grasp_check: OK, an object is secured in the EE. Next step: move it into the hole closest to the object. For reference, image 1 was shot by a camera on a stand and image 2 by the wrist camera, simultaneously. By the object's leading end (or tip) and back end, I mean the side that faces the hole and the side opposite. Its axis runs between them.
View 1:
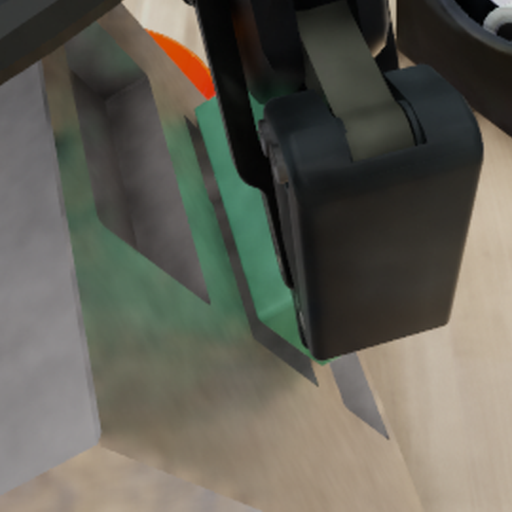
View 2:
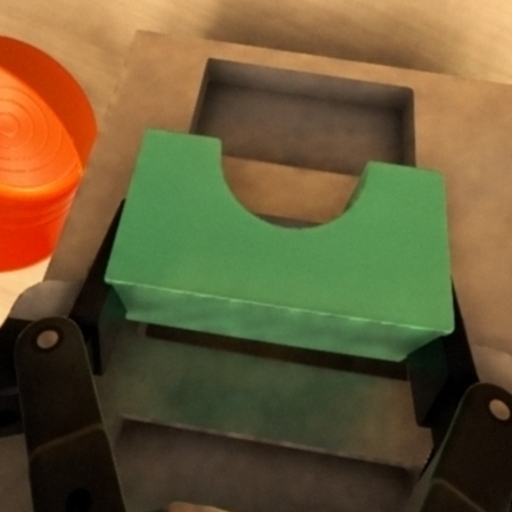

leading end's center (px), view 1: [254, 234]
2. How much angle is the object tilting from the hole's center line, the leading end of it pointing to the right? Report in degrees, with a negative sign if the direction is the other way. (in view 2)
0
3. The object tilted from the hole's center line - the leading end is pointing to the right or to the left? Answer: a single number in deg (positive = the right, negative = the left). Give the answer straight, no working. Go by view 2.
0
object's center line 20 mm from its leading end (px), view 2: [277, 247]
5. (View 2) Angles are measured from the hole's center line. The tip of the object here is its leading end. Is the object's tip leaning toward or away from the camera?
It's leaning away from the camera.
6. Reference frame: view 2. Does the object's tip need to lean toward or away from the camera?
It needs to lean toward the camera.
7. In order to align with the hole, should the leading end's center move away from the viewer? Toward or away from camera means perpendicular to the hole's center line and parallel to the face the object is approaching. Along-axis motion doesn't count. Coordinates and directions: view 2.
no
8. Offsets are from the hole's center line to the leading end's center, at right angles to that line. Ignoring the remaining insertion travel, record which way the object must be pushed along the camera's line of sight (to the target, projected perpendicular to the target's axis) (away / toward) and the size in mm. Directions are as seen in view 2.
Toward, 1.8 mm
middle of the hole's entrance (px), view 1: [249, 246]
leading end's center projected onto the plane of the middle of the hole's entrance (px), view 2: [271, 272]
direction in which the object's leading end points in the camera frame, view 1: [-0.86, 0.48, 0.18]
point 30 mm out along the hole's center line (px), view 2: [299, 245]
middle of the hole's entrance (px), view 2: [286, 284]
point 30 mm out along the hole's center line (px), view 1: [343, 195]
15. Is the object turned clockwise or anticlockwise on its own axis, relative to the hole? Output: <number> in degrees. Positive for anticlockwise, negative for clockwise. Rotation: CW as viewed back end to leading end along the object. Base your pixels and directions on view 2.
1
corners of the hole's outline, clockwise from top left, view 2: [171, 199], [418, 238], [422, 384], [135, 336]
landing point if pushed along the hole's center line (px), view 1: [249, 237]
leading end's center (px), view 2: [271, 270]
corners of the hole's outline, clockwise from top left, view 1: [183, 113], [248, 182], [319, 388], [250, 336]
